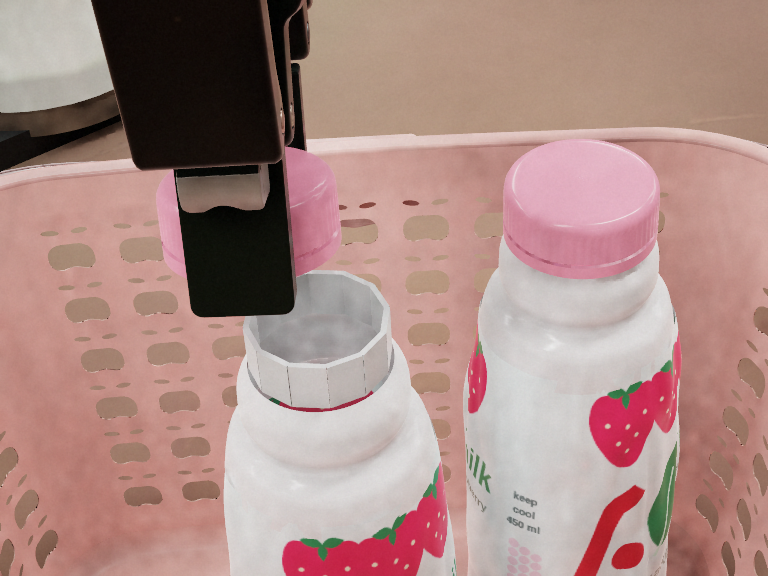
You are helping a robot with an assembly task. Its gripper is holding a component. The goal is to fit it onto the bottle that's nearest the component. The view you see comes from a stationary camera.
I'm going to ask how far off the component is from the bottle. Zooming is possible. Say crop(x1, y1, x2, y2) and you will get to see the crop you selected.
crop(60, 110, 440, 490)
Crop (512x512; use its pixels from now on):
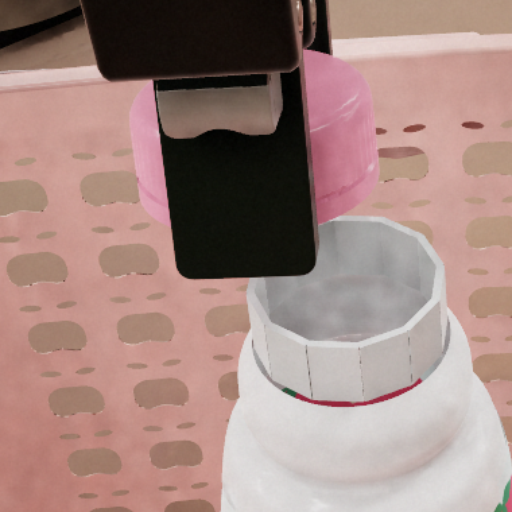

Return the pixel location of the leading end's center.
(259, 179)

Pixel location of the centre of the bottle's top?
(345, 278)

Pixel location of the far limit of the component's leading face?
(255, 128)

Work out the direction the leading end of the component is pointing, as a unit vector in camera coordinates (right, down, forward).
[0.06, 0.87, 0.48]

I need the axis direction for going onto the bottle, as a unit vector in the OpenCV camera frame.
[0.05, 0.76, 0.65]

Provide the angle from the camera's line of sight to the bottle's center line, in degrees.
49°

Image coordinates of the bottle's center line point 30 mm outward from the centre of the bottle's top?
(331, 141)

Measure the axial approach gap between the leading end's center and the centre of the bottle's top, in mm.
20.7 mm

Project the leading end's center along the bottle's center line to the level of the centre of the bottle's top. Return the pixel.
(272, 272)

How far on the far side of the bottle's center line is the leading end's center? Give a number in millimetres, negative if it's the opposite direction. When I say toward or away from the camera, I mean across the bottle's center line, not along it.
+3.9

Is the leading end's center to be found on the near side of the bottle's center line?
no

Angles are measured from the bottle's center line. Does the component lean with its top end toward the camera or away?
away
